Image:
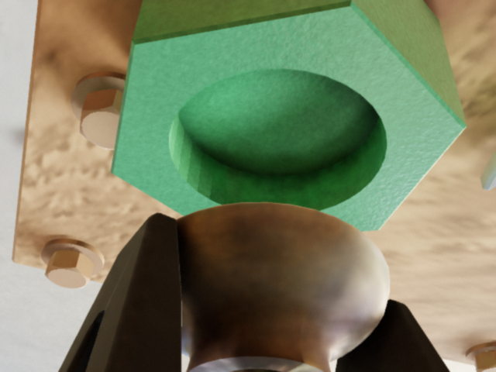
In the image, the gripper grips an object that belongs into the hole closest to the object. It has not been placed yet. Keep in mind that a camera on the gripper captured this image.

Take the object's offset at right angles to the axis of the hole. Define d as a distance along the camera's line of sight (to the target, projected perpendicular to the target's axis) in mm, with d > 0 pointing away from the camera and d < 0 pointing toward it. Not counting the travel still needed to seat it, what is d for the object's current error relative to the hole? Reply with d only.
-1.8
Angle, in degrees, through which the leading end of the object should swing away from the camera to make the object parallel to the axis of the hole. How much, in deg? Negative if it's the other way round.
-1
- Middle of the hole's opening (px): (276, 152)
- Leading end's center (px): (261, 272)
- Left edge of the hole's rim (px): (169, 150)
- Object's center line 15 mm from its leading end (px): (259, 354)
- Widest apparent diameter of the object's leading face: 246 px
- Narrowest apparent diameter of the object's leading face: 131 px
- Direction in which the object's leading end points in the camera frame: [0.04, -0.76, 0.64]
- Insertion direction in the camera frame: [0.05, -0.78, 0.62]
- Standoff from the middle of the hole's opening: 29.5 mm
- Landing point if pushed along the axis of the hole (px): (266, 146)
